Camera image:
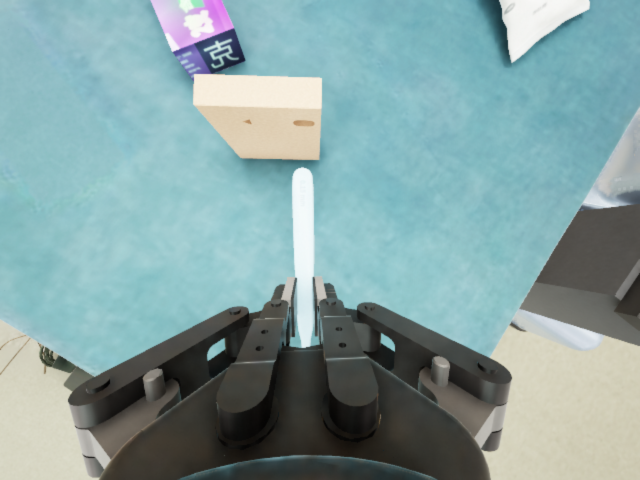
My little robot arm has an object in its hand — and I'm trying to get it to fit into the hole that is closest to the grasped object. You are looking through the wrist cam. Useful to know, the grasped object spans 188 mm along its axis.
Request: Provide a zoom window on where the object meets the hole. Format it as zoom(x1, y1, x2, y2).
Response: zoom(200, 80, 370, 250)
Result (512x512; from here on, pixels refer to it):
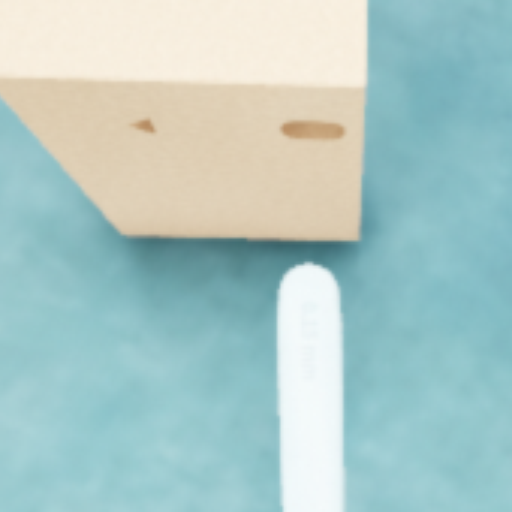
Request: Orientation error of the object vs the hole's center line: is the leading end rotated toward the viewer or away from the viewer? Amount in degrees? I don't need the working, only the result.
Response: Away, 10 degrees
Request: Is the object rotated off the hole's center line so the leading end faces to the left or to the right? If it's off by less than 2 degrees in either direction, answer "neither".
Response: neither
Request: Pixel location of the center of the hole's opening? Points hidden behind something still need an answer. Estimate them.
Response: (313, 130)
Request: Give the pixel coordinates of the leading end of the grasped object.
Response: (309, 265)
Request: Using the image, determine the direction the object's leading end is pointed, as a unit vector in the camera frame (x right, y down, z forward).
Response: [-0.01, -0.98, 0.19]
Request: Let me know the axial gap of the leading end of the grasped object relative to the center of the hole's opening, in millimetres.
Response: 33.4 mm
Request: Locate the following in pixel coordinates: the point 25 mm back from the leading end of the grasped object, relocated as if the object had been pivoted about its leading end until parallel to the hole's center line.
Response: (307, 366)
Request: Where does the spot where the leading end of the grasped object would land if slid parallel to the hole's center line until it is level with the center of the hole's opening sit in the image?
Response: (311, 131)
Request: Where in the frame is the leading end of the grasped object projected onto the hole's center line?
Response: (310, 264)
